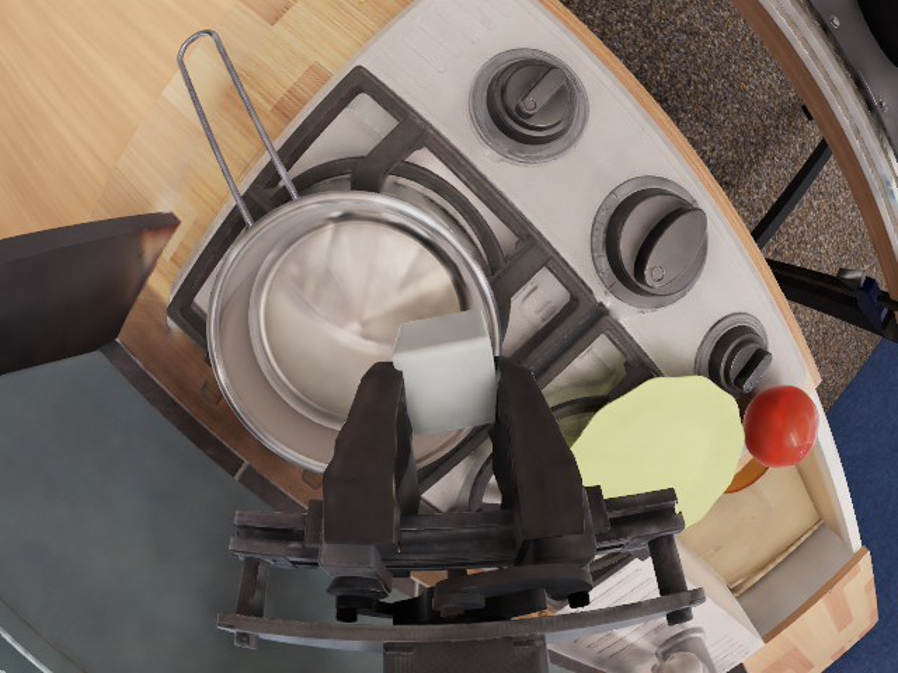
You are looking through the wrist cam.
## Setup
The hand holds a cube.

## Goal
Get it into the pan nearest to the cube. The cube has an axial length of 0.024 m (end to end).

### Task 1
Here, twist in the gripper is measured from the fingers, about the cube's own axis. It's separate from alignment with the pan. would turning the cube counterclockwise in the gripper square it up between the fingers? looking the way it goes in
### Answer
no
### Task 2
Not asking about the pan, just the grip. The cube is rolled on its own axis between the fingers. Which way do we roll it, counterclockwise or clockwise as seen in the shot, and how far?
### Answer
Clockwise, 9°
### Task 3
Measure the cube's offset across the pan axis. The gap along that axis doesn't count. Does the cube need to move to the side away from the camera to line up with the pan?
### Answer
Yes
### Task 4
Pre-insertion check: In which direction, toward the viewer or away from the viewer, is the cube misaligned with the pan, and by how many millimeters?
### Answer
Toward the viewer, 10.7 mm
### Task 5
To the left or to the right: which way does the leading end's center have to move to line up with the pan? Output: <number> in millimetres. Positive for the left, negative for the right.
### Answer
30.0
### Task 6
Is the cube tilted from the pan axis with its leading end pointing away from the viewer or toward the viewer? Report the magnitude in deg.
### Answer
1° toward
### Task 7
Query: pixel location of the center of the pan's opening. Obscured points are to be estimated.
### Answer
(345, 350)
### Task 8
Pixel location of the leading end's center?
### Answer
(448, 353)
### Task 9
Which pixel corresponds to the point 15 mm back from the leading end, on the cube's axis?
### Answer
(449, 373)
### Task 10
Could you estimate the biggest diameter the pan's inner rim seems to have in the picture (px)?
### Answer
281
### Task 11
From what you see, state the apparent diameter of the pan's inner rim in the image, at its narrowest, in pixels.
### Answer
263
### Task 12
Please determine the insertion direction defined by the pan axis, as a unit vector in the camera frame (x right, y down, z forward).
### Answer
[-0.02, -0.30, 0.96]
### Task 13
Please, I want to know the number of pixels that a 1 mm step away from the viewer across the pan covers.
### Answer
3.0
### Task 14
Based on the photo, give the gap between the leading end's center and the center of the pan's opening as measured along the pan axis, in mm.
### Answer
5.9
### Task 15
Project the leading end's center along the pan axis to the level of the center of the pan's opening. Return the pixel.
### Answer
(447, 346)
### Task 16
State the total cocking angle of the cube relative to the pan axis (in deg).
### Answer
1
